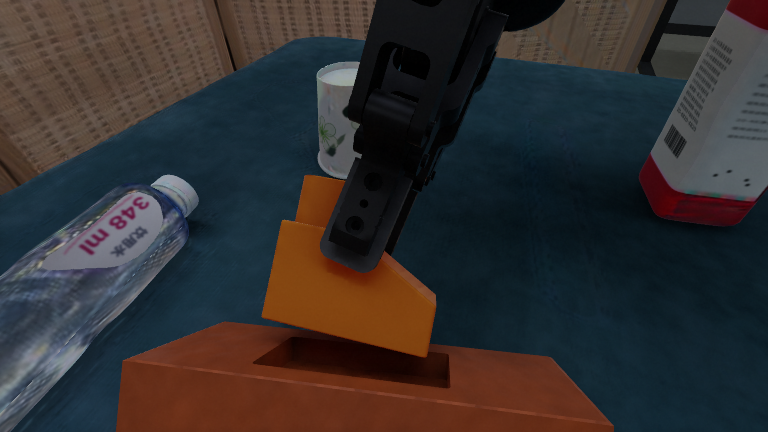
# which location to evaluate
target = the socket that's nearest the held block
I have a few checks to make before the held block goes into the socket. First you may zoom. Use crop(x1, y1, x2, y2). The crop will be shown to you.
crop(120, 12, 540, 432)
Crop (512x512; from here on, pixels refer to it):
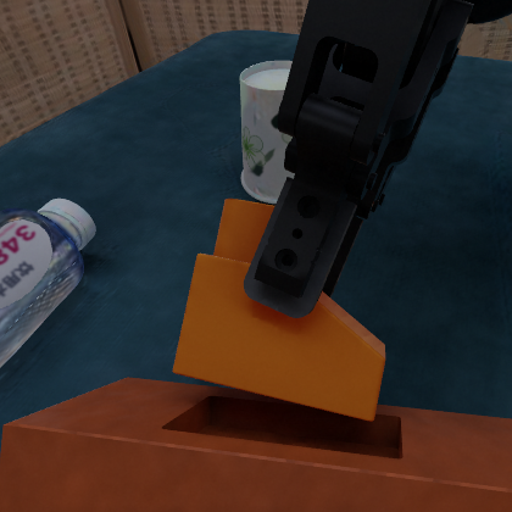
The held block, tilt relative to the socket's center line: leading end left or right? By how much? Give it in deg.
8° left
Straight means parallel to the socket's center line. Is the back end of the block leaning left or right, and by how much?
Right, 8°
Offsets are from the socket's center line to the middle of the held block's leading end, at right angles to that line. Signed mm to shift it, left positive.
-3.8 mm
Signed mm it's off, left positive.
3.8 mm
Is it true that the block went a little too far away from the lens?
Yes
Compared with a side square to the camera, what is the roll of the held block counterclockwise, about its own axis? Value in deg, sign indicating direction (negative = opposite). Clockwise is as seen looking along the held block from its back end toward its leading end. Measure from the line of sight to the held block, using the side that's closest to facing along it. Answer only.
-10
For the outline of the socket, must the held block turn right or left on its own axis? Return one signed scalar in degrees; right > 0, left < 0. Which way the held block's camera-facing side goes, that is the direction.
-1
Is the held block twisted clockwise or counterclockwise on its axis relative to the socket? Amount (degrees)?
1° counterclockwise
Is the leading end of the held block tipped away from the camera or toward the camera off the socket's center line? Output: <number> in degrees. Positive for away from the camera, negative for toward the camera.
1
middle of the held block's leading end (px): (280, 384)
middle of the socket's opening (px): (290, 422)
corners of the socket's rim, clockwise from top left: (159, 428), (209, 395), (400, 416), (403, 459)
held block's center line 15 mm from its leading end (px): (289, 340)
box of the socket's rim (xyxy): [159, 395, 403, 459]
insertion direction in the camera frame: [-0.06, 1.00, -0.05]
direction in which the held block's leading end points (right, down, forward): [-0.19, 0.98, -0.05]
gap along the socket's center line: 7.2 mm
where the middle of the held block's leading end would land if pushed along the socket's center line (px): (279, 406)
